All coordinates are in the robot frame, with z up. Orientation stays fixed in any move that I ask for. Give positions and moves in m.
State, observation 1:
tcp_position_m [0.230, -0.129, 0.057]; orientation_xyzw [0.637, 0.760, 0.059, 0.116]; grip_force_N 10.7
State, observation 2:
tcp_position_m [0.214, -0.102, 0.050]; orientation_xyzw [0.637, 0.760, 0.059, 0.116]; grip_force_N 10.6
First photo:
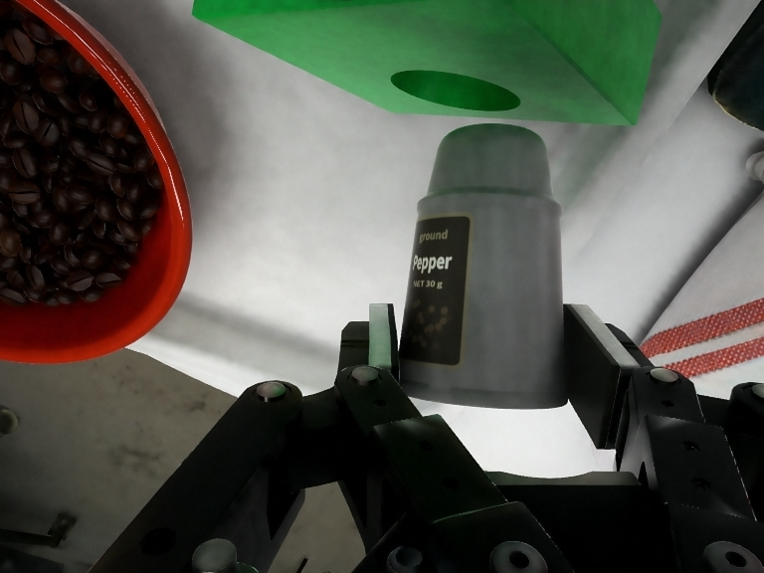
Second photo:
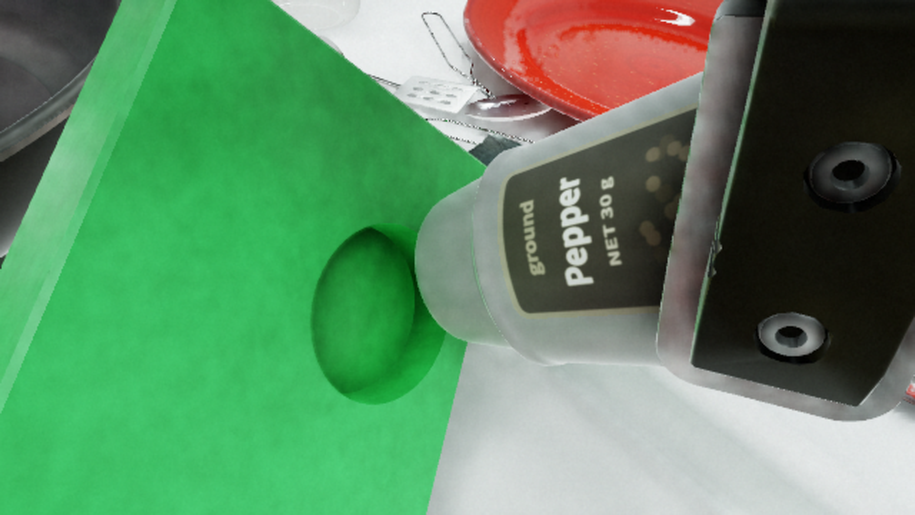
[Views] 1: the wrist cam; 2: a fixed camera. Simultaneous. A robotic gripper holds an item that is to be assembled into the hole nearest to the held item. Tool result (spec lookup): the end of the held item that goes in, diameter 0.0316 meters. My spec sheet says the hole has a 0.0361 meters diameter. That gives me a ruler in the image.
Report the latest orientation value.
[0.637, 0.760, 0.059, 0.116]
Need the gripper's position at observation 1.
[0.230, -0.129, 0.057]
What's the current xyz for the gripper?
[0.214, -0.102, 0.050]
